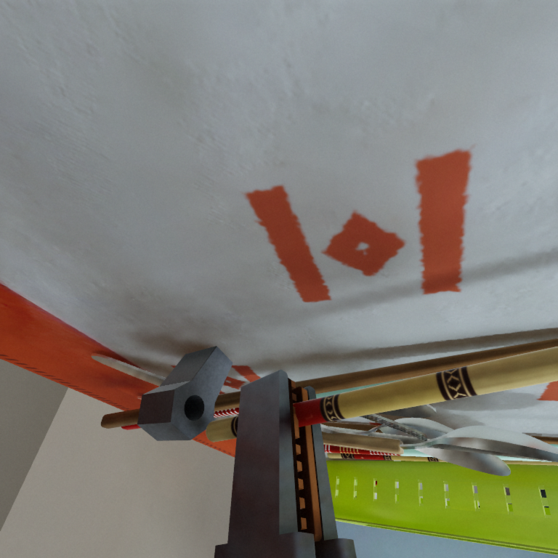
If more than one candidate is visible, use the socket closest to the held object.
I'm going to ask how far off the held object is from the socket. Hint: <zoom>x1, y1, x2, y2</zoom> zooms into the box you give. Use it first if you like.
<zoom>140, 390, 280, 530</zoom>
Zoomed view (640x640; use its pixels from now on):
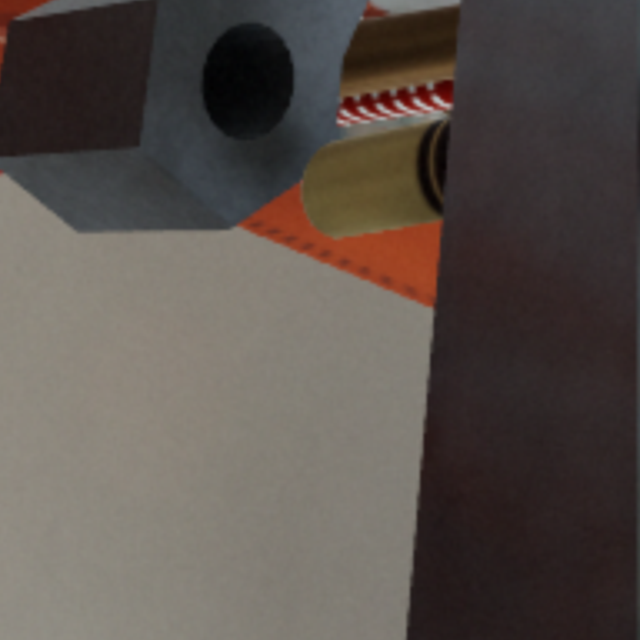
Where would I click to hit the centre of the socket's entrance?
[249, 80]
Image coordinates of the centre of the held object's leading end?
[329, 191]
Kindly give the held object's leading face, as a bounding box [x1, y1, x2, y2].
[294, 143, 363, 240]
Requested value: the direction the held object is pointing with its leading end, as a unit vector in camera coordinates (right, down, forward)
[-0.78, 0.36, 0.52]
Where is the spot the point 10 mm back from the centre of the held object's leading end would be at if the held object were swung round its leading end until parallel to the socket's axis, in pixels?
[419, 187]
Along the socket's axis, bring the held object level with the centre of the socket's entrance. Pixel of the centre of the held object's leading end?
[292, 192]
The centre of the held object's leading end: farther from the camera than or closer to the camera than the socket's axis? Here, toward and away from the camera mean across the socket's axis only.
farther
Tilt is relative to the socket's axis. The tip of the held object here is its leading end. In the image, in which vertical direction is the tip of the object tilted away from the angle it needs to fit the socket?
Down
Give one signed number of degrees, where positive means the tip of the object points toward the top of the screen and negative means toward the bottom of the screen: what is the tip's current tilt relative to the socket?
-6
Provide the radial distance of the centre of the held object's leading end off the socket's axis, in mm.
9.1
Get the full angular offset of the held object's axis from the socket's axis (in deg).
7
